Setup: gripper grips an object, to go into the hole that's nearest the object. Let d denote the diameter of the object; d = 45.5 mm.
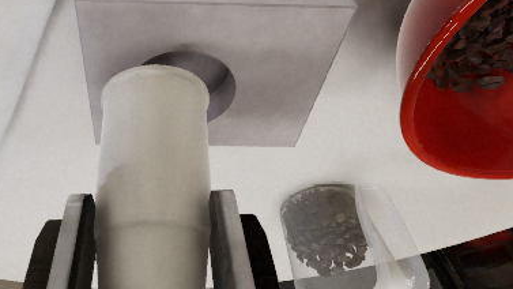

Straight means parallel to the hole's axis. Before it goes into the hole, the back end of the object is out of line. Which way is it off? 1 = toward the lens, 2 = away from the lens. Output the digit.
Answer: 2

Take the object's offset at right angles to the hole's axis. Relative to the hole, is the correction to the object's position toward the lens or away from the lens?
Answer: Away from the lens

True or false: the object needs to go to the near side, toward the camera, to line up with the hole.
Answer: False

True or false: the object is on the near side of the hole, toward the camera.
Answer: True

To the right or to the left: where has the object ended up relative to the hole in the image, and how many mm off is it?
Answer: To the left, 12 mm

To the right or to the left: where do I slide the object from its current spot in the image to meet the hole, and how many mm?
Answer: To the right, 12 mm

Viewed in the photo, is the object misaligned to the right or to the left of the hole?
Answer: Left
